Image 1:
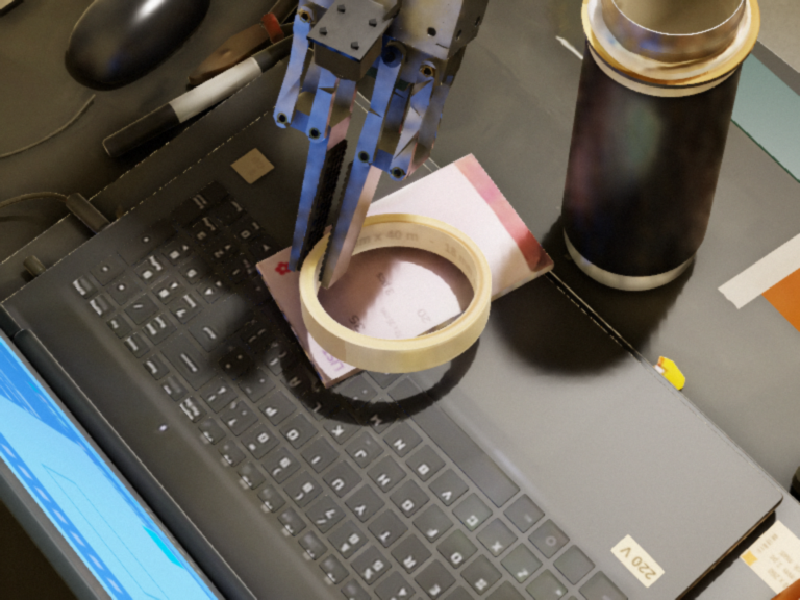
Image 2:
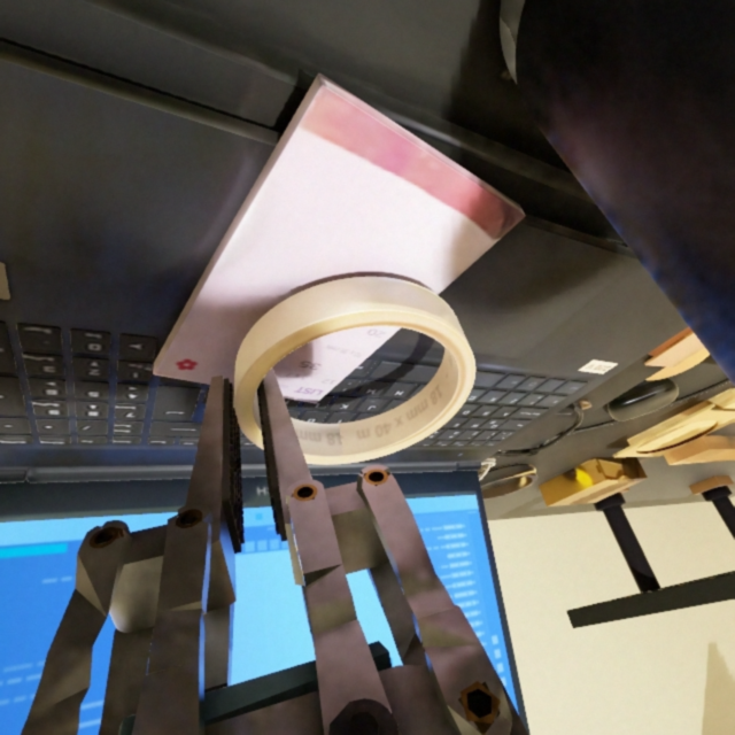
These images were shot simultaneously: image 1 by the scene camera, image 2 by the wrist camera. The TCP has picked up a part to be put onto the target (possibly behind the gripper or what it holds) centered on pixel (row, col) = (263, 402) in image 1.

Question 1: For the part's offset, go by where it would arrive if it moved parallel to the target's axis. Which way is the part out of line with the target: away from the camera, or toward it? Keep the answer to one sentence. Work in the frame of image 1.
It is out of line toward the camera.
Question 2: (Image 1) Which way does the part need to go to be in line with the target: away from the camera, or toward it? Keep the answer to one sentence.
It needs to go away from the camera.
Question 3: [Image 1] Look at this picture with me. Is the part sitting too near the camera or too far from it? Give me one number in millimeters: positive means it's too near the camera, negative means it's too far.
+30.1 mm
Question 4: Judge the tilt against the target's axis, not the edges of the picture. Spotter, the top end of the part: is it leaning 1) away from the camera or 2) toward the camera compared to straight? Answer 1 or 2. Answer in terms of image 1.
1
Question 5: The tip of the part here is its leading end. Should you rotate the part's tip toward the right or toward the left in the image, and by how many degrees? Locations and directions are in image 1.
Toward the right, 4°
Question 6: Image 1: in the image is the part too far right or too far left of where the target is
too far left
